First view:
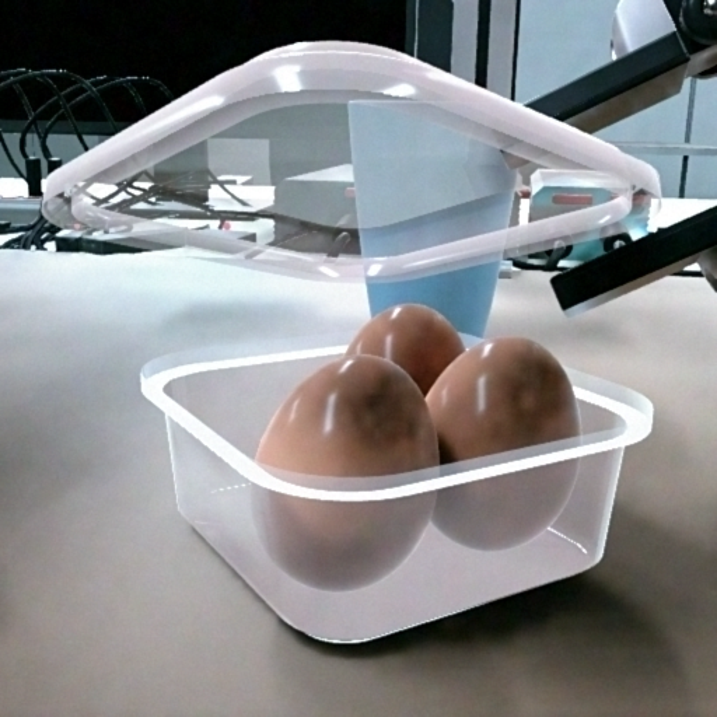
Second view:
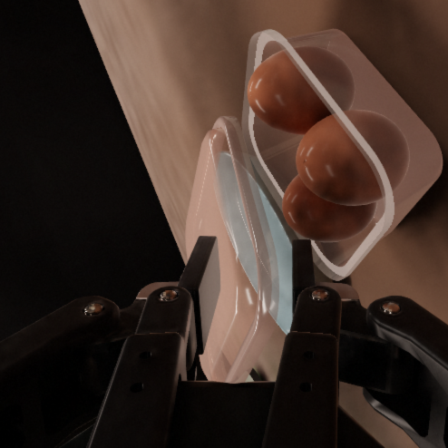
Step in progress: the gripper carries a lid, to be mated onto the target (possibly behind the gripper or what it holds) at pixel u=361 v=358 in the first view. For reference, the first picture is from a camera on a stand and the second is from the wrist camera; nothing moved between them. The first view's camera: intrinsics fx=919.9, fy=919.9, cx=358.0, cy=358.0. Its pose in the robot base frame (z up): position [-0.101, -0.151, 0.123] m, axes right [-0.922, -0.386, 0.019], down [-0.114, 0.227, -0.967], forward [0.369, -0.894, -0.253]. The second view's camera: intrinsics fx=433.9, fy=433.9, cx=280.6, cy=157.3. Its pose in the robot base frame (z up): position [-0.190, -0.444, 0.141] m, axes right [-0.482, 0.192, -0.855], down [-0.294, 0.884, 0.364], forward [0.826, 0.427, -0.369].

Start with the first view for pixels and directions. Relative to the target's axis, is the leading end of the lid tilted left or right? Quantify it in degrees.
0°

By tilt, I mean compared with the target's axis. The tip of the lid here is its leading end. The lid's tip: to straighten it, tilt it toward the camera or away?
Away, by 22°.

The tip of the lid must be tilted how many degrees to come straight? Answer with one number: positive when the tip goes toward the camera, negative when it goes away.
-22°

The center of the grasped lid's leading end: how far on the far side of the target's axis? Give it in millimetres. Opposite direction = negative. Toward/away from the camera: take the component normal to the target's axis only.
-3.5

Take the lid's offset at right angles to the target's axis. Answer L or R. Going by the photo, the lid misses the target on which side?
L

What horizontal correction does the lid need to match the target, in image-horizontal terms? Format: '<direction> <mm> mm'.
right 3.6 mm
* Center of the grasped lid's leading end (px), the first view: (346, 218)
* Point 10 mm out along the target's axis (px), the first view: (362, 313)
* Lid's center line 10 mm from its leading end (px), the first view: (347, 171)
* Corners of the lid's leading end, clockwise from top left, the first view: (5, 222), (314, 57), (708, 214), (361, 290)
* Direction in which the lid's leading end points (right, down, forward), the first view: [-0.01, 0.99, -0.13]
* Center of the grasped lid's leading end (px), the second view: (230, 251)
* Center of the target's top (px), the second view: (287, 217)
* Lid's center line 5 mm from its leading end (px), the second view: (219, 252)
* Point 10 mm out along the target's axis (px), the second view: (269, 226)
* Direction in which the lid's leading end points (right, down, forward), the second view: [0.93, 0.02, 0.36]
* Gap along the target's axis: 30.6 mm
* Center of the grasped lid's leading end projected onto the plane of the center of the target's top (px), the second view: (286, 223)
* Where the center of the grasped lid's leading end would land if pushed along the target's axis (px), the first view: (344, 362)

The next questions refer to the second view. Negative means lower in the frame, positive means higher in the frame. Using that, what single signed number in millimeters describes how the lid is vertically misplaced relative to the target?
-2.6 mm

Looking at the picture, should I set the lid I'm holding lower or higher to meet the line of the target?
higher

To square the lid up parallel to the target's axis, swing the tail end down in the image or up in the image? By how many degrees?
Down, 22°

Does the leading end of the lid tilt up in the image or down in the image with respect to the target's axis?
Down
